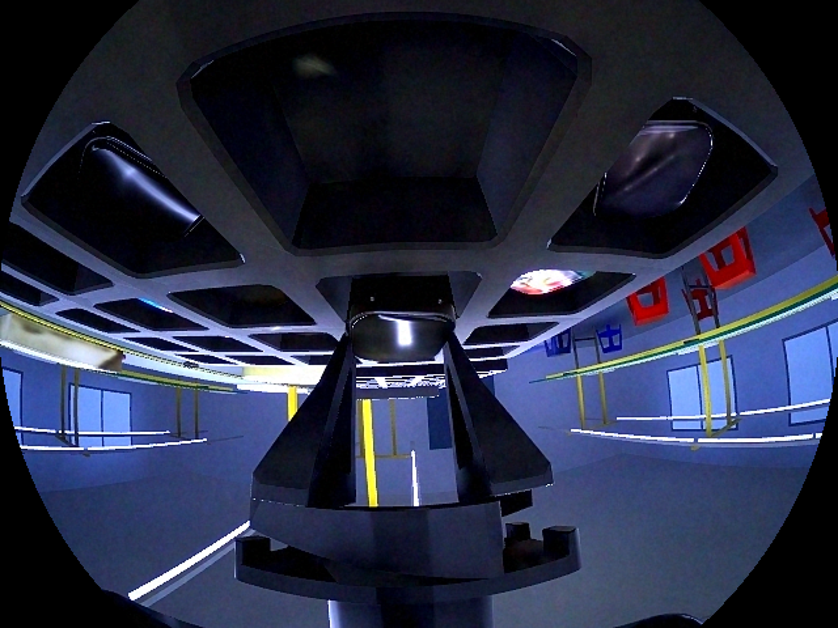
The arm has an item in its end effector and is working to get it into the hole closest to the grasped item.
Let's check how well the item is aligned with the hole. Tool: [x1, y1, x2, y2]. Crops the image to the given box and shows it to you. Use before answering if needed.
[250, 120, 610, 480]
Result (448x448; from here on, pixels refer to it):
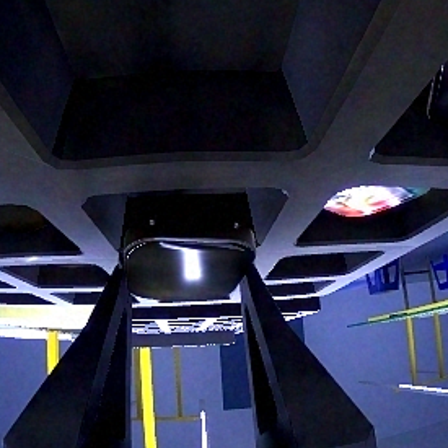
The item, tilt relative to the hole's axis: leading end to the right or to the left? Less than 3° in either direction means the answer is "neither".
neither
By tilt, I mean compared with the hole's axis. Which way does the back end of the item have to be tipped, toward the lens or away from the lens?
Away from the lens
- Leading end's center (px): (184, 246)
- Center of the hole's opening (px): (186, 228)
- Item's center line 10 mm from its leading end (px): (185, 272)
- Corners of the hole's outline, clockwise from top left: (74, 196), (294, 186), (257, 248), (119, 255)
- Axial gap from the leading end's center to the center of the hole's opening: 6.6 mm
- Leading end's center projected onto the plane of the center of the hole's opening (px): (184, 228)
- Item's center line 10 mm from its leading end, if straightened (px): (185, 274)
